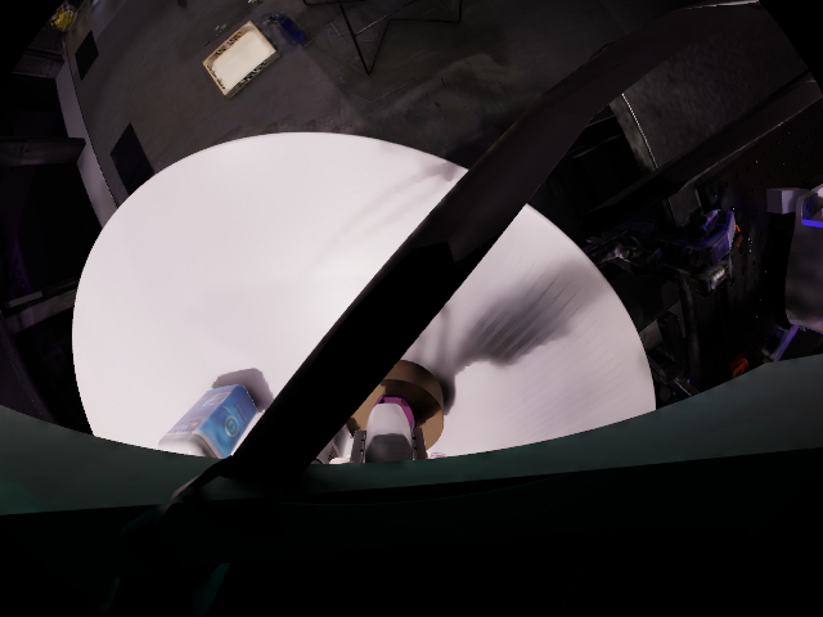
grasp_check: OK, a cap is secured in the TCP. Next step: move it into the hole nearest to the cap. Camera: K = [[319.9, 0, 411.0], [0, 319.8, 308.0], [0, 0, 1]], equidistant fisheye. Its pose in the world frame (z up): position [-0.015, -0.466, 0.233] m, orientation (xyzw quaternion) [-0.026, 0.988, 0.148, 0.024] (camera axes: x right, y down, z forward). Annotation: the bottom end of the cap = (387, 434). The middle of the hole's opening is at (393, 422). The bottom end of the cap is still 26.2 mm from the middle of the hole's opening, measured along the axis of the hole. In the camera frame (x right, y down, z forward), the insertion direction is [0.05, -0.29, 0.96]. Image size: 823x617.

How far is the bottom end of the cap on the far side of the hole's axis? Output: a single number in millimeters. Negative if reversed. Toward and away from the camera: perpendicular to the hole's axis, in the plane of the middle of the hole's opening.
-9.4
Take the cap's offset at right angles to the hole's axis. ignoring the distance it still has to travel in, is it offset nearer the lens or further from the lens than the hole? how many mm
nearer the lens, 9.4 mm
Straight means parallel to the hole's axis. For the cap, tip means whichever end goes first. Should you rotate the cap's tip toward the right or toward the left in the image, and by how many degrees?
Toward the right, 6.3°
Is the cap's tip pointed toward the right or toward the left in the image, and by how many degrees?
Toward the left, 6.3°
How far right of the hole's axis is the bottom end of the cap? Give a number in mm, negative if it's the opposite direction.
-2.7
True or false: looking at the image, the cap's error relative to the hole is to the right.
False
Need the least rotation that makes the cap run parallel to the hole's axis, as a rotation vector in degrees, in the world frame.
[-14, 8, 0]
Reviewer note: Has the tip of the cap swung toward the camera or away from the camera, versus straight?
The tip has swung 14.6° away from the camera.
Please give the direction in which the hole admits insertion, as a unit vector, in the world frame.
[0.00, 0.00, -1.00]
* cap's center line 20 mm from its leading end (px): (388, 447)
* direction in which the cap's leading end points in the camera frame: [-0.10, -0.06, 0.99]
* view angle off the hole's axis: 37.9°
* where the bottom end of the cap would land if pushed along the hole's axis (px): (392, 412)
